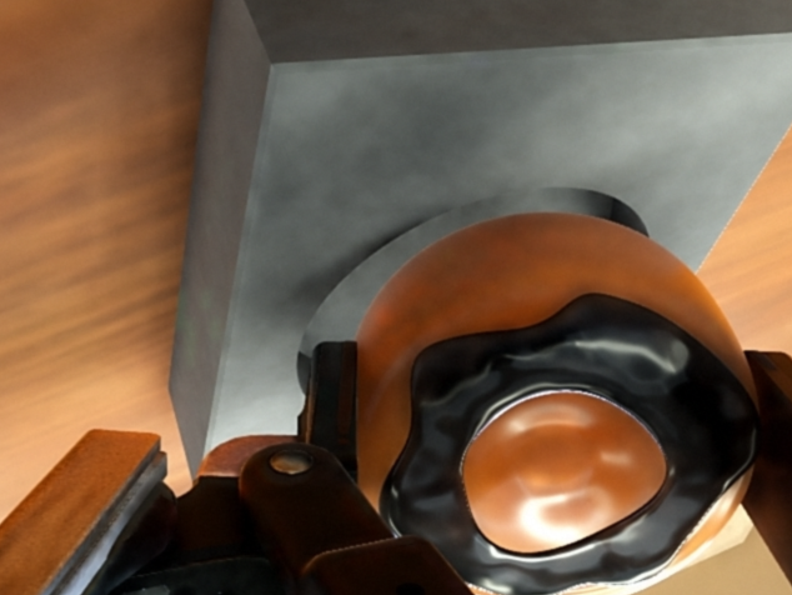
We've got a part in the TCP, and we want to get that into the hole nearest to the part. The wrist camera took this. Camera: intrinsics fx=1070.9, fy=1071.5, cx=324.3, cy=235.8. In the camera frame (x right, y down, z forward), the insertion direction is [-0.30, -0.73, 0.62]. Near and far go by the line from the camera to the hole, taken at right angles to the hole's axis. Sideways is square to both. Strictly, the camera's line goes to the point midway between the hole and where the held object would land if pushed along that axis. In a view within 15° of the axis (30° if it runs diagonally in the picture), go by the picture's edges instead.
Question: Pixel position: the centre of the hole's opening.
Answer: x=476, y=321

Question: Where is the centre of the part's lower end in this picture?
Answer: x=533, y=371

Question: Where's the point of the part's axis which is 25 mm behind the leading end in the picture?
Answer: x=556, y=470

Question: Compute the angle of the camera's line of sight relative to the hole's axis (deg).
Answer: 59 degrees

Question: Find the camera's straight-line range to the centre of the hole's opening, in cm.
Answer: 18.8 cm

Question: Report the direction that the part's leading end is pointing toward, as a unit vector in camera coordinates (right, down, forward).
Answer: [0.04, -0.44, 0.90]

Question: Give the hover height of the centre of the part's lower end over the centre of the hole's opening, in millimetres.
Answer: 15.3 mm

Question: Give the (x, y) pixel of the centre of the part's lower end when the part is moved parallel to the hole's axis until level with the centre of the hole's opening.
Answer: x=494, y=298

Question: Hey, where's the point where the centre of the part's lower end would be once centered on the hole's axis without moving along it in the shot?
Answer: x=513, y=394

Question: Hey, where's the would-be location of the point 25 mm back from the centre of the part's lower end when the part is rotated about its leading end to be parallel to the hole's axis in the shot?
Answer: x=604, y=508

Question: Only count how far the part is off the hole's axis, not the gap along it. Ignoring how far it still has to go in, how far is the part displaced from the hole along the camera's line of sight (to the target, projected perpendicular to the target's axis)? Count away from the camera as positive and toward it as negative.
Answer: -4.3 mm

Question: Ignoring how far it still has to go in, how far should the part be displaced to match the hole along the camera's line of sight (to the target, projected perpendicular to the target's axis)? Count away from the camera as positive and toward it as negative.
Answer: +4.3 mm

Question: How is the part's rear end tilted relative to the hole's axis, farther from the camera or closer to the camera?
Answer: closer

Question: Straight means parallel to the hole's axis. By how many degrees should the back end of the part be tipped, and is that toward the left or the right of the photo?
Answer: 9°, toward the right.

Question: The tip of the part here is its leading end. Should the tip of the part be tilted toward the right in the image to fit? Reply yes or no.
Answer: no
